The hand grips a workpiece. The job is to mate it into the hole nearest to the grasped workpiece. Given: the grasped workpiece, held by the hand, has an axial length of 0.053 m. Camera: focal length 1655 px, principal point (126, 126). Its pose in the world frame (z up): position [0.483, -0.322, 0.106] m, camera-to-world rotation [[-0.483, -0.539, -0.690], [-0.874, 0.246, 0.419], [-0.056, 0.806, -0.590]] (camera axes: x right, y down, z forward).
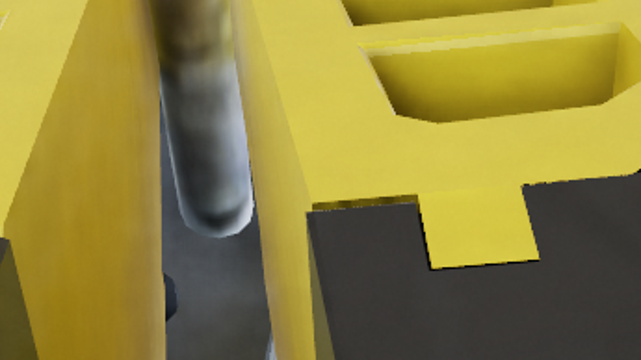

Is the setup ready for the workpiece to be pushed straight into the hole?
No. Move the workpiece 7.5 mm left and 1.9 mm to the near side. Then push it straight in.
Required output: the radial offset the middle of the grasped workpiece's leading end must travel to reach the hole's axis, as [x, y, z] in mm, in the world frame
[2.8, 6.6, 3.1]
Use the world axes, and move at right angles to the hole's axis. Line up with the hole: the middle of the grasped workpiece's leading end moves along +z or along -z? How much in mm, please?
3.1 mm +z
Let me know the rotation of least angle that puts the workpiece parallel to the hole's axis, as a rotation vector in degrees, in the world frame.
[0, 0, -1]
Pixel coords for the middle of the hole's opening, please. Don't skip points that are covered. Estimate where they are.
(141, 298)
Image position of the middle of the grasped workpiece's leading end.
(216, 208)
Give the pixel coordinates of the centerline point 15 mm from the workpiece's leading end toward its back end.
(202, 101)
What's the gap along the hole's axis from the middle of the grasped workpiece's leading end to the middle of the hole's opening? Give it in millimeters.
9.4 mm
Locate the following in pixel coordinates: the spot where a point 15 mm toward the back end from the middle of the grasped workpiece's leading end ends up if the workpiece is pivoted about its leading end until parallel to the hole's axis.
(204, 100)
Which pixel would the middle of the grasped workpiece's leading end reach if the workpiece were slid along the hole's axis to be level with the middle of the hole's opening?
(222, 267)
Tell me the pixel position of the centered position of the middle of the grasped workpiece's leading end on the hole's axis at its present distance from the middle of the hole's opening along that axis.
(130, 240)
